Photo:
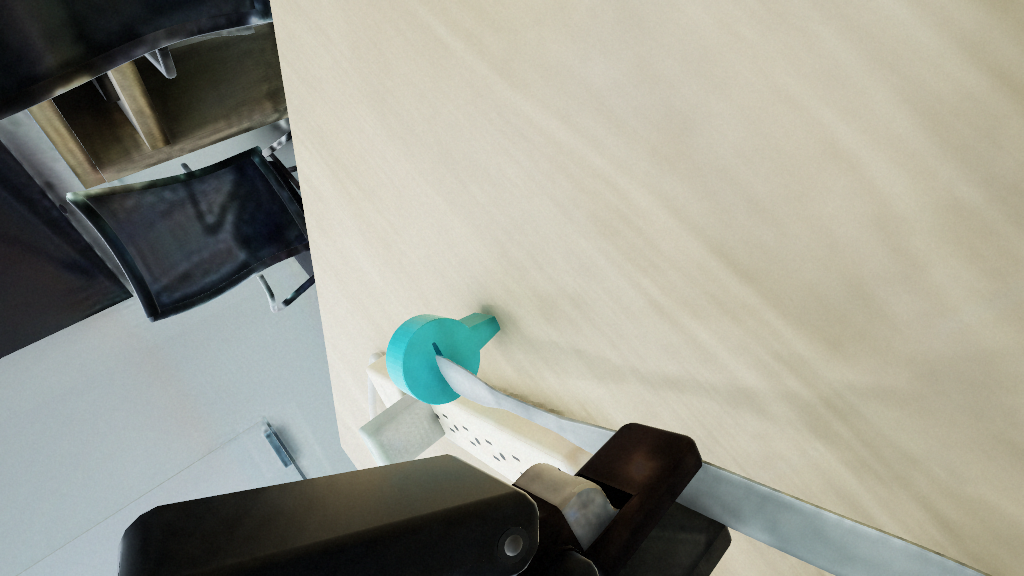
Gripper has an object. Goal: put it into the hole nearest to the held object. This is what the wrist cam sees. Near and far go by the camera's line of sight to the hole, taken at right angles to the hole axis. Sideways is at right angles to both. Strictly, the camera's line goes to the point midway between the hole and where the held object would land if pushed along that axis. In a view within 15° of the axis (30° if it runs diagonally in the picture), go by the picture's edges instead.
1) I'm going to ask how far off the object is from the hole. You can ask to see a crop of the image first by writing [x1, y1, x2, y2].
[370, 300, 530, 460]
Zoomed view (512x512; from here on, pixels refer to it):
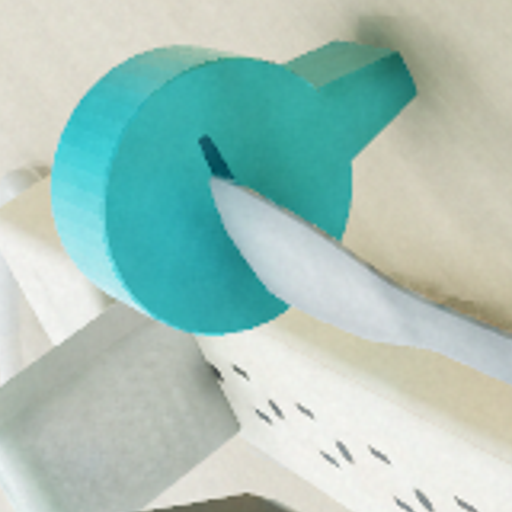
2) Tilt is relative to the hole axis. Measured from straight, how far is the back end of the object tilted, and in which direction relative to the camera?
4°, toward the camera
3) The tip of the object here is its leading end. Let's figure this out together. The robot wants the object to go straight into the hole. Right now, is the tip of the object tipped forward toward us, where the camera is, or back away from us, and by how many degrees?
Back away from us, 4 degrees.
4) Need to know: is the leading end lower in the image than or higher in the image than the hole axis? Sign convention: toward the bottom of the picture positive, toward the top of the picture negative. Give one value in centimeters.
0.5
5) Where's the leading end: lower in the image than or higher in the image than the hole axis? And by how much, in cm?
Lower, 0.5 cm
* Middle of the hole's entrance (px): (234, 197)
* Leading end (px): (230, 227)
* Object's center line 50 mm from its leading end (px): (382, 292)
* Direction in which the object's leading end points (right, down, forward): [-0.51, -0.03, 0.86]
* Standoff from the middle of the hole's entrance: 0.3 cm
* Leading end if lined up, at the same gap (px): (243, 200)
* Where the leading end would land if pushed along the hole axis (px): (222, 224)
